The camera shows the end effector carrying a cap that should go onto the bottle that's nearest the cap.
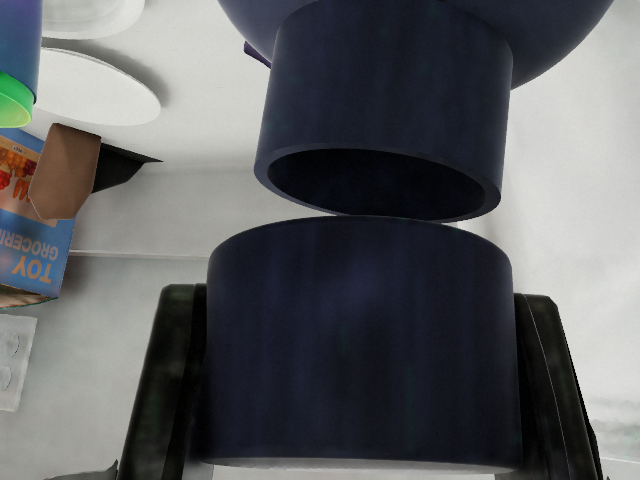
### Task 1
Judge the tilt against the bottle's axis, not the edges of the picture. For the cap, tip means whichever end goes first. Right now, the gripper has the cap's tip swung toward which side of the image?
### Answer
Left
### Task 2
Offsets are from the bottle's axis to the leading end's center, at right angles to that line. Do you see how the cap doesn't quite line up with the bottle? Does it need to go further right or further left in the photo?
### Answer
It needs to go further right.
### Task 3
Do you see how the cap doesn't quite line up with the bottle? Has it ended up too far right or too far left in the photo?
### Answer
It's ended up too far left.
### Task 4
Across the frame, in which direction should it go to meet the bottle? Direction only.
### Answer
right
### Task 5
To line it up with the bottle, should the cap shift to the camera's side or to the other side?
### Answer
the other side
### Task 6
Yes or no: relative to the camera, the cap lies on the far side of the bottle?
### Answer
No
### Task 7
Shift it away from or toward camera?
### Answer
Away
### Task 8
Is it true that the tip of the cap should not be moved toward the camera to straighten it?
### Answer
No
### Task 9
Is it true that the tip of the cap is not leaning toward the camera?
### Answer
Yes
